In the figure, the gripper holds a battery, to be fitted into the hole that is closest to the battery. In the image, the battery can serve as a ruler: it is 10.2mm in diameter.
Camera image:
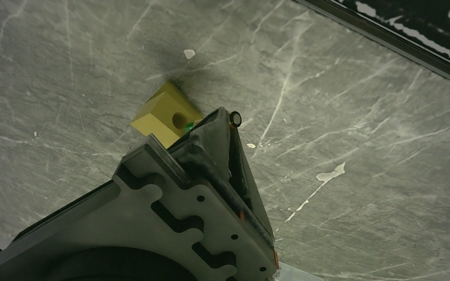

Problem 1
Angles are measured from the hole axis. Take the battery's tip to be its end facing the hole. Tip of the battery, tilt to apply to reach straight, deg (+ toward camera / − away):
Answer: -6.7°
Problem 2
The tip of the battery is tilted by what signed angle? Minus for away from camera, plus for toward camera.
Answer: +6.7°
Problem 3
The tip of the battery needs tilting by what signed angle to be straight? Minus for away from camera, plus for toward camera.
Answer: -6.7°
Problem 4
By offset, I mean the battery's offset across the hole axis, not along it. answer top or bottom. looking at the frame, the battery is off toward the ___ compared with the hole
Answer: bottom
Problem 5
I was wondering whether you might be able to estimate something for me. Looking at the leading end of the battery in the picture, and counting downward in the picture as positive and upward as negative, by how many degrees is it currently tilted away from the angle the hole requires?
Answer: -4.7°
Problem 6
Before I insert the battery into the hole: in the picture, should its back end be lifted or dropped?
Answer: Lifted
